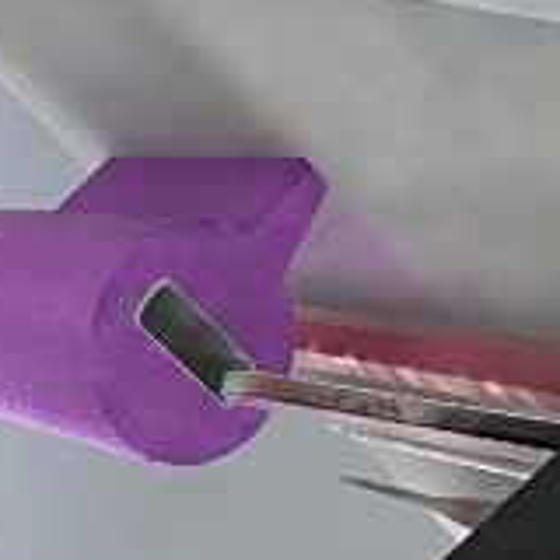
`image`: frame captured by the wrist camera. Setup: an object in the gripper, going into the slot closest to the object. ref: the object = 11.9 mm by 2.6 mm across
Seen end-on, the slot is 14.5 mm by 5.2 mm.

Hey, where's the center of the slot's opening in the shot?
(196, 344)
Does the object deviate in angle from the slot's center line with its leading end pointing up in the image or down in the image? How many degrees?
Down, 1°
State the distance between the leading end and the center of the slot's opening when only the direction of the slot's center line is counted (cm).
0.24 cm
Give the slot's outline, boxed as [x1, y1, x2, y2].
[134, 279, 255, 406]
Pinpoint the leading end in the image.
(234, 388)
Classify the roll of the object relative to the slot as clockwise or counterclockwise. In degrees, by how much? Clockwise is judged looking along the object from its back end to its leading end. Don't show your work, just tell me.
Counterclockwise, 22°
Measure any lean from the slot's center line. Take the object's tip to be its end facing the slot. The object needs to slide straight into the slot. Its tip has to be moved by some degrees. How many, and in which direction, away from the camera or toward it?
7 degrees, away from the camera.
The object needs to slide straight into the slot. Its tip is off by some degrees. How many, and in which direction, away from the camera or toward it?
7 degrees, toward the camera.
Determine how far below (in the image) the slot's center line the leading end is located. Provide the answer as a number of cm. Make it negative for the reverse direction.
0.36
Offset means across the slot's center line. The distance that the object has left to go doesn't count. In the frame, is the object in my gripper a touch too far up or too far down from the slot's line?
down
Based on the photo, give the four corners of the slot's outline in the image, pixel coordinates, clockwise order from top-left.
(164, 279), (255, 366), (227, 406), (134, 320)
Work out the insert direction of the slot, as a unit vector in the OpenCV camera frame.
[-0.62, -0.03, 0.78]
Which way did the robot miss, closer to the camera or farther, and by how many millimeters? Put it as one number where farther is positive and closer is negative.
+4.0 mm
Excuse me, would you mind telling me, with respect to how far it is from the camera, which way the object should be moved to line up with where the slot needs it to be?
Nearer the camera
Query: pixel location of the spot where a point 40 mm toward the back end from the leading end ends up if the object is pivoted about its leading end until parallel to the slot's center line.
(511, 447)
